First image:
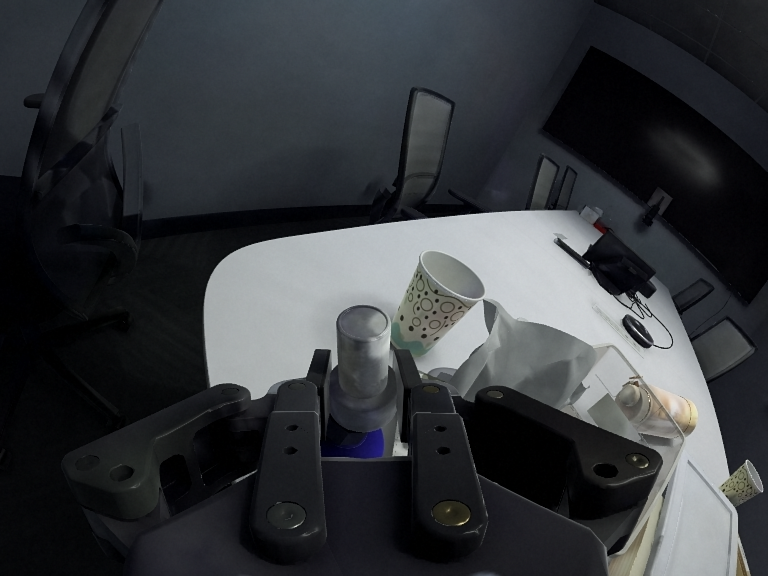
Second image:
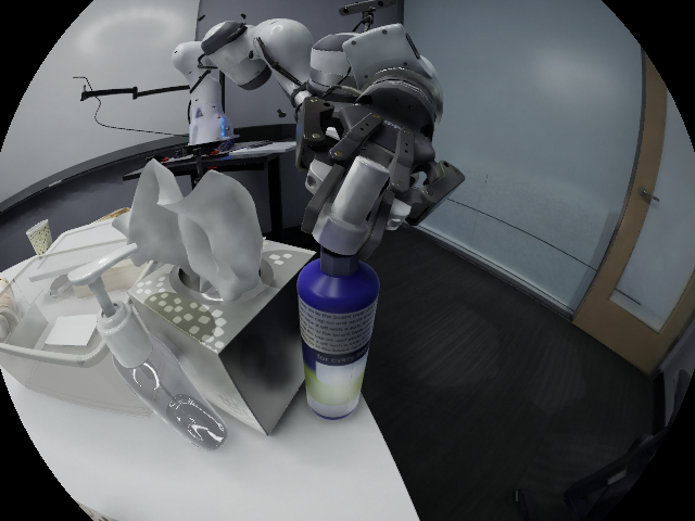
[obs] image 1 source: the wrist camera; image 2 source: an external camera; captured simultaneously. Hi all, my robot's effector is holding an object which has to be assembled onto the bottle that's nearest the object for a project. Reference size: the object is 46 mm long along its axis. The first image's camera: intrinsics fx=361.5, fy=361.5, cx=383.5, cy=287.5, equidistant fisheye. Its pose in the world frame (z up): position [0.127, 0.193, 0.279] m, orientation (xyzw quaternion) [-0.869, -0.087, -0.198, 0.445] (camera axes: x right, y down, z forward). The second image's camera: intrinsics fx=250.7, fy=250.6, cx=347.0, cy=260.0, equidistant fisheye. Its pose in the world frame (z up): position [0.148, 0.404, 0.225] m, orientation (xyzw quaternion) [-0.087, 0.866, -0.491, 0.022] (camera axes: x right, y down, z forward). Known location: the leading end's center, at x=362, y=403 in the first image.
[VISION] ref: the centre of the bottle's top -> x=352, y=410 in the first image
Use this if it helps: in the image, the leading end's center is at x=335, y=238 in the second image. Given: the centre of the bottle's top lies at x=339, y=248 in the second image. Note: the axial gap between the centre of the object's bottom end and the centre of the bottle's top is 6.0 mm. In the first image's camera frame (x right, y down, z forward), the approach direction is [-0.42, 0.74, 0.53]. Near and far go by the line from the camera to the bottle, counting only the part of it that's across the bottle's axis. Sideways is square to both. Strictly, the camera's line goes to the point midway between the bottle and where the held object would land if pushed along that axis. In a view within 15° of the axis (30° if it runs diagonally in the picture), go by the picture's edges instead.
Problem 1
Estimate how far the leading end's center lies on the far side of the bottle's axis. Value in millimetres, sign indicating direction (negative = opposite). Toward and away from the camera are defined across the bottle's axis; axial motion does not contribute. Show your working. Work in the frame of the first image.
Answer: The first image: leading end at x=362, y=403, bottle at x=352, y=410
The second image: leading end at x=335, y=238, bottle at x=339, y=248
Let g be the gap along the axis, d the offset away from the first image's camera, and s the offset to the right in the first image
s ≈ 1.9 mm
In the first image it looks 5.0 mm out along the axis: 0.63 g + 0.78 d - 0.01 s = 5.0
In the second image it looks 5.2 mm out along the axis: 0.88 g - 0.38 d + 0.29 s = 5.2
Solving: g = 6.0 mm, d = 1.6 mm
Answer: 1.6
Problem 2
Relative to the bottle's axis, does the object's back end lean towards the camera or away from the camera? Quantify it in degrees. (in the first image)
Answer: towards, 11°
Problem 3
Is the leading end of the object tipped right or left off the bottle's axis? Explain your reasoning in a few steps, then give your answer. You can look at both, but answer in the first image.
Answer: Leading end at x=362, y=403
30 mm back along its center line: x=363, y=354
If it were straight, that would be at x=394, y=359
The difference has a component of 28.2 px left
At about 2.78 px/mm, that's 28.2 / 2.78 = 10.1 mm
Its back end leans asin(10.1 / 30) = 20° that way, so its leading end points right
Answer: right
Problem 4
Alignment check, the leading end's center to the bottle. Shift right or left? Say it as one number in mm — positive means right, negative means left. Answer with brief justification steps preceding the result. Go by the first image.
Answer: Leading end at x=362, y=403, bottle at x=352, y=410
Gap along the axis ≈ 6.0 mm
Pushed straight on, it lands at x=357, y=410
Its miss has a component of 4.5 px right
Scale that way ≈ 2.34 px/mm
Offset = 4.5 / 2.34 = 1.9 mm
Answer: -1.9
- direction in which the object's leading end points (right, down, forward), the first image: [-0.05, 0.81, 0.59]
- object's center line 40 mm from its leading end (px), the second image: x=368, y=175
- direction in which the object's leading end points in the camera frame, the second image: [-0.42, 0.74, 0.52]
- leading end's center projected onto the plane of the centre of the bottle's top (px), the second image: x=335, y=248
